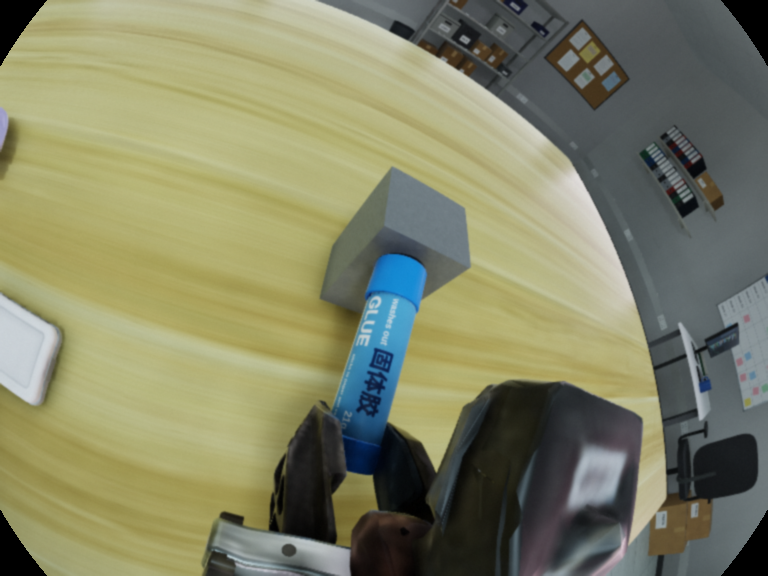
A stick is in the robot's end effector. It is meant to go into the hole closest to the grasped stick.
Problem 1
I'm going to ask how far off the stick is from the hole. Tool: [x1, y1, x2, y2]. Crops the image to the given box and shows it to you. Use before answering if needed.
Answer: [270, 210, 550, 490]
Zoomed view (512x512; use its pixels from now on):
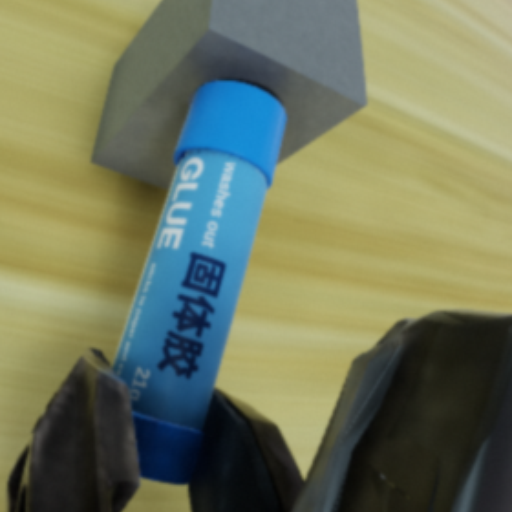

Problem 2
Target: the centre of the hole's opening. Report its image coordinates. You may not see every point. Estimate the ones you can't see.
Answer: (235, 108)

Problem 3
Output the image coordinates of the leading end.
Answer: (240, 107)

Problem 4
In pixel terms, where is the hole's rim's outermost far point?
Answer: (233, 134)

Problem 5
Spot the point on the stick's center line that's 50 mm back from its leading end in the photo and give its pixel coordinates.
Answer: (190, 278)

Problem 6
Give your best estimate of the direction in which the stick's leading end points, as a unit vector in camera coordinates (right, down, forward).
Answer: [0.27, -0.85, 0.45]

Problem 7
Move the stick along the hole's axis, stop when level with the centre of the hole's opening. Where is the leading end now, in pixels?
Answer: (241, 91)

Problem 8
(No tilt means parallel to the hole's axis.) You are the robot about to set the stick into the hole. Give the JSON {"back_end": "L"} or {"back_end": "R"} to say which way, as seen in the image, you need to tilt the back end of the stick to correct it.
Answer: {"back_end": "R"}

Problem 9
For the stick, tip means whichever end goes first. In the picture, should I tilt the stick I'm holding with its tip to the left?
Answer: Yes

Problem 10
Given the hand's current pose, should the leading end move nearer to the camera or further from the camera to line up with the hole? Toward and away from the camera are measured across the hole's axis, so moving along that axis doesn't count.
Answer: Further

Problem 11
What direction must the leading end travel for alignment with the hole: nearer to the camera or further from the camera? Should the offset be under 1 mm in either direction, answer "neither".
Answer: Further

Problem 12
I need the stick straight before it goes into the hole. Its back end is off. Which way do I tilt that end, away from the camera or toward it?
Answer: Toward the camera.

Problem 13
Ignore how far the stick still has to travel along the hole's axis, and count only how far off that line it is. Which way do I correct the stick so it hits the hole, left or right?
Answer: left

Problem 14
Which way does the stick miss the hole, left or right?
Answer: right
